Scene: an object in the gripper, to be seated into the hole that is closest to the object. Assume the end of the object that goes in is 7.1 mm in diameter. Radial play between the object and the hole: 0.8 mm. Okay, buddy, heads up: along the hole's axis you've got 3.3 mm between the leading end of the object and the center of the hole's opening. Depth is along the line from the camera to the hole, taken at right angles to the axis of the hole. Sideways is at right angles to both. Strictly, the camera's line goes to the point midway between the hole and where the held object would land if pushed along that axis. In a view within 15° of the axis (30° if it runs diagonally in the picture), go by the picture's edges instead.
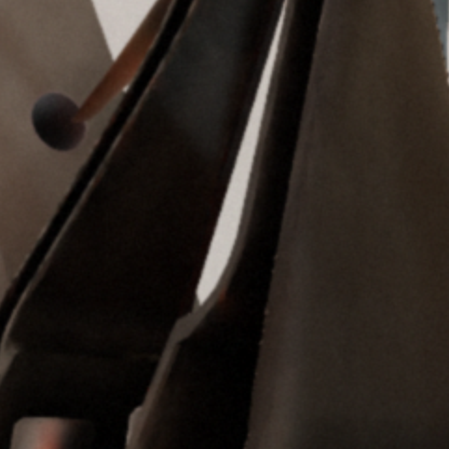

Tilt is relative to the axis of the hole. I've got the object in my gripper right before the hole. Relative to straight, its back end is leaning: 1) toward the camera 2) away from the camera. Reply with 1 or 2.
1

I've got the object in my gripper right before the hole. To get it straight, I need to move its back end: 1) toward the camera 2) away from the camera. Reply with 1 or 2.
2

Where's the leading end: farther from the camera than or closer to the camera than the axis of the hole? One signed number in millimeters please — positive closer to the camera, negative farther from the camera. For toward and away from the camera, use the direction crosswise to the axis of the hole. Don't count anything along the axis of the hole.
0.2

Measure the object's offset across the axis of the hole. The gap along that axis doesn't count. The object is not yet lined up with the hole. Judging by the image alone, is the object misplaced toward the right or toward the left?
Toward the right

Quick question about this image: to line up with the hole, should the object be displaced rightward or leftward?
It should be displaced leftward.
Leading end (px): [81, 119]
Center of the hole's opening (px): [58, 121]
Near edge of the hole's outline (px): [41, 140]
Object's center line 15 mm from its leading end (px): [131, 63]
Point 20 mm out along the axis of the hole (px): [138, 35]
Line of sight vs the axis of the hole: 44 degrees
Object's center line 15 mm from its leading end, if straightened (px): [141, 55]
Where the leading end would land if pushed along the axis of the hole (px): [68, 133]
